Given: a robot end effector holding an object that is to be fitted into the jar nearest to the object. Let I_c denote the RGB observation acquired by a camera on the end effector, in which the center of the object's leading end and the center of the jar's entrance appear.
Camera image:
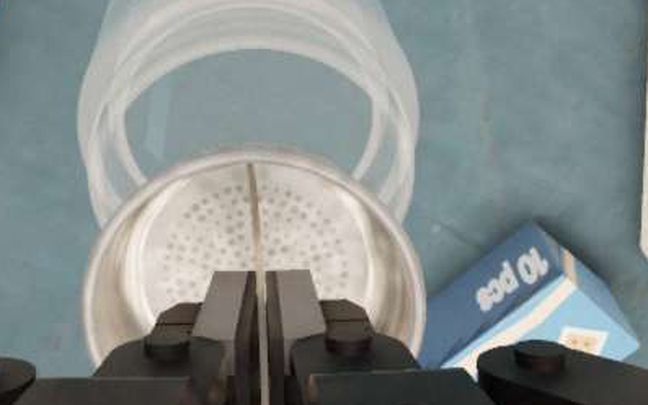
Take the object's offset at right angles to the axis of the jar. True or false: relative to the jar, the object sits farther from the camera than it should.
True
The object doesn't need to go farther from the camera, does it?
No, it doesn't.
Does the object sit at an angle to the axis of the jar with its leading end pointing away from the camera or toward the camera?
away
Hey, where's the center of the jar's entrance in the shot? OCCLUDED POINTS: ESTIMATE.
[253, 186]
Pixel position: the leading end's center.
[255, 270]
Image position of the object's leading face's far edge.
[260, 386]
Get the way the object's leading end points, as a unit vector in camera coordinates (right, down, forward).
[0.00, -0.22, 0.98]
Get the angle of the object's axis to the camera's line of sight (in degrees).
26 degrees
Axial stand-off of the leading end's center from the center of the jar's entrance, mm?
15.3 mm
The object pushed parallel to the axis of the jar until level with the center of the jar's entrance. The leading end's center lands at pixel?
[252, 216]
